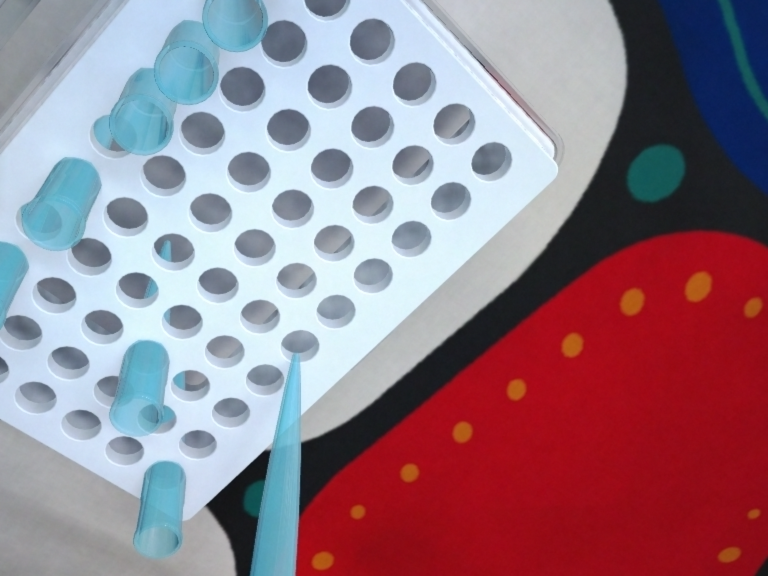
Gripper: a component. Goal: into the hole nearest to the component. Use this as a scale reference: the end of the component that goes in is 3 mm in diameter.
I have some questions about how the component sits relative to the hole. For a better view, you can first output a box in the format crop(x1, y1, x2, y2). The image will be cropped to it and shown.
crop(180, 290, 380, 490)
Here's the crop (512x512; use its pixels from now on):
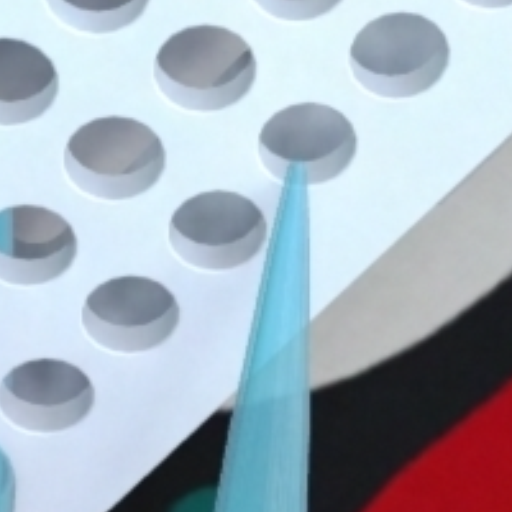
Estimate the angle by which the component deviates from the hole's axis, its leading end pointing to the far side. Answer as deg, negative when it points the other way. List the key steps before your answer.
If it were straight, the component would be seen about 32° from end-on
It's seen about 45° from end-on
Its back end leans 45 - 32 = 13° to the far side, so its leading end points to the near side
Answer: -13
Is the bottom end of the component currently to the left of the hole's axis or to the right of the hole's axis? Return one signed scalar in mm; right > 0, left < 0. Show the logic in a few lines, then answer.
Leading end at [297, 166], hole at [306, 146]
Gap along the axis ≈ 0.3 mm
Pushed straight in, it lands at [297, 164]
Its miss has a component of 11.0 px left
Scale that way ≈ 12.77 px/mm
Offset = 11.0 / 12.77 = 0.9 mm
Answer: -0.9
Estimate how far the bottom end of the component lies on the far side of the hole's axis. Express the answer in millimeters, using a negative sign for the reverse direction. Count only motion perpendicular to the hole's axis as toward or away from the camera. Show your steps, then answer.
Leading end at [297, 166], hole at [306, 146]
Gap along the axis ≈ 0.3 mm
Pushed straight in, it lands at [297, 164]
Its miss has a component of 17.2 px to the far side
Scale that way ≈ 10.76 px/mm
Offset = 17.2 / 10.76 = 1.6 mm
Answer: 1.6
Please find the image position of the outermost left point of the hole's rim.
[258, 151]
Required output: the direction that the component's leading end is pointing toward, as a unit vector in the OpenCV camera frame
[0.00, -0.65, 0.76]
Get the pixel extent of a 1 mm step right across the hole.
12.8
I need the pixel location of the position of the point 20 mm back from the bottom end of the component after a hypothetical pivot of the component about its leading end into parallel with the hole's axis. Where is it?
[313, 318]
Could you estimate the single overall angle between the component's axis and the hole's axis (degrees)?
15
